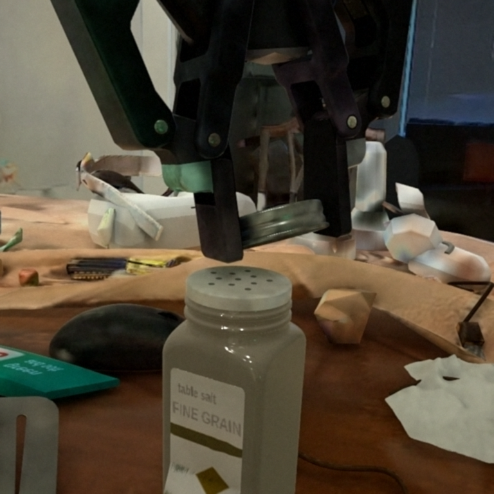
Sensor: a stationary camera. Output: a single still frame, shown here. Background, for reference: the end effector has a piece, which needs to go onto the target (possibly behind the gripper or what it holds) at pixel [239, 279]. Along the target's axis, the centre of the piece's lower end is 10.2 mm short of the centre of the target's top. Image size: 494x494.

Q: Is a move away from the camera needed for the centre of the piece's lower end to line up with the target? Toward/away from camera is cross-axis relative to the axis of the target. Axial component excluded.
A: no
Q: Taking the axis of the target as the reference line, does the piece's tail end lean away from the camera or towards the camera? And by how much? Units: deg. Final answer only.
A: away, 16°
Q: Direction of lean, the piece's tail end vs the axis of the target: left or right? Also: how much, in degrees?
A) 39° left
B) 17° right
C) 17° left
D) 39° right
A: C
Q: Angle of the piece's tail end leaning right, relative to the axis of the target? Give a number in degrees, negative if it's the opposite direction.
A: -17
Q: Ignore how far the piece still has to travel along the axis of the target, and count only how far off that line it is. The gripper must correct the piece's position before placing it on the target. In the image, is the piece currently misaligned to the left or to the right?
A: To the right
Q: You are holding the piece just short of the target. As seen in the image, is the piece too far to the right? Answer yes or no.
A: Yes
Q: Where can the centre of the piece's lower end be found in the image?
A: [275, 240]
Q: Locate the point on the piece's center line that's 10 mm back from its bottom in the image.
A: [269, 216]
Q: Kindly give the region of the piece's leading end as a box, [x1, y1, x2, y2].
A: [221, 226, 329, 254]
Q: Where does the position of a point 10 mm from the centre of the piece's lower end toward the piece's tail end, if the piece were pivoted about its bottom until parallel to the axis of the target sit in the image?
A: [276, 215]
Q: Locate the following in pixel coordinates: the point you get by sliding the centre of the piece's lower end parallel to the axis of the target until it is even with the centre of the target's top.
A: [273, 265]
